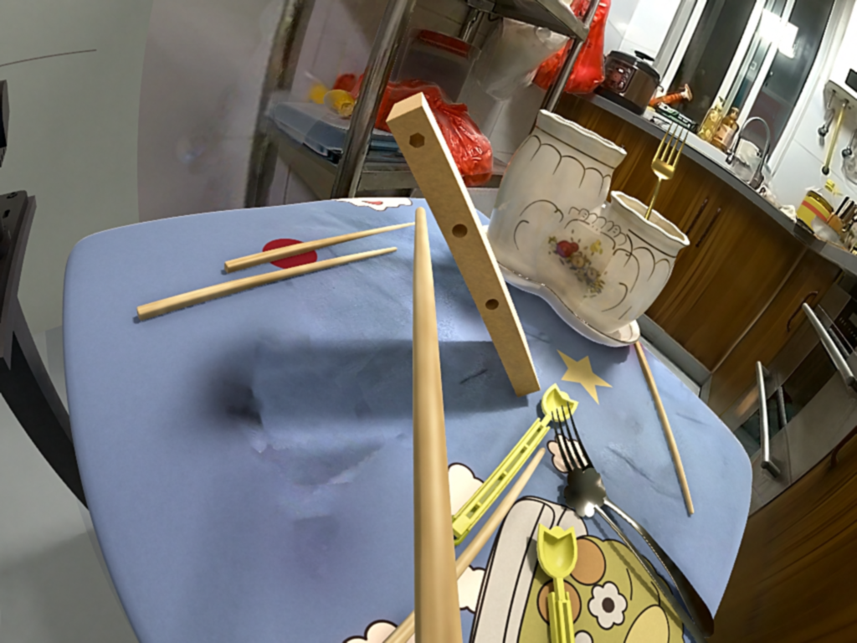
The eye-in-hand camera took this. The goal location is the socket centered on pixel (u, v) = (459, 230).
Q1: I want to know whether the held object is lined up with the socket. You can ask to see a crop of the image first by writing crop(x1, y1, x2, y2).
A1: crop(350, 120, 510, 280)
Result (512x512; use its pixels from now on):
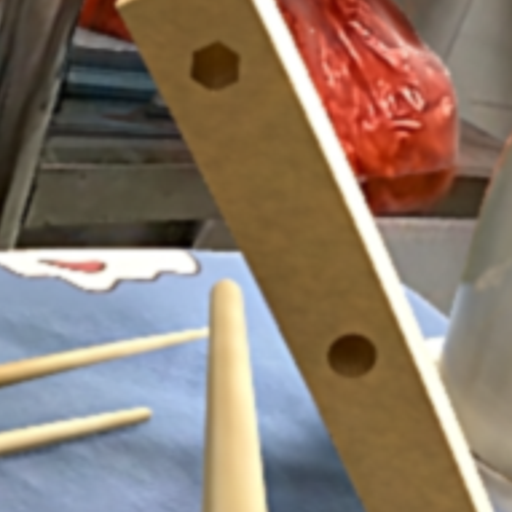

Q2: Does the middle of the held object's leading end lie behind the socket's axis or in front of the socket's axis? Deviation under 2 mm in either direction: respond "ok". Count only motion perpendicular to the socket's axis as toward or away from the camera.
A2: in front
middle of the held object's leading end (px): (225, 289)

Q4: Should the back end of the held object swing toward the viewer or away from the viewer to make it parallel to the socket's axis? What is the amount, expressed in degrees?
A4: toward, 1°

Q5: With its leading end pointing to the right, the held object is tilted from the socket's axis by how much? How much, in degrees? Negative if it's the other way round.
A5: -1
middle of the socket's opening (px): (352, 356)
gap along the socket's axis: 16.1 mm
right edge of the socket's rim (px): (377, 353)
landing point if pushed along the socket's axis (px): (225, 244)
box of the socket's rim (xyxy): [327, 333, 376, 378]
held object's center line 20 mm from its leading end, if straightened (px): (225, 360)
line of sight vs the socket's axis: 27°
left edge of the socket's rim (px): (327, 358)
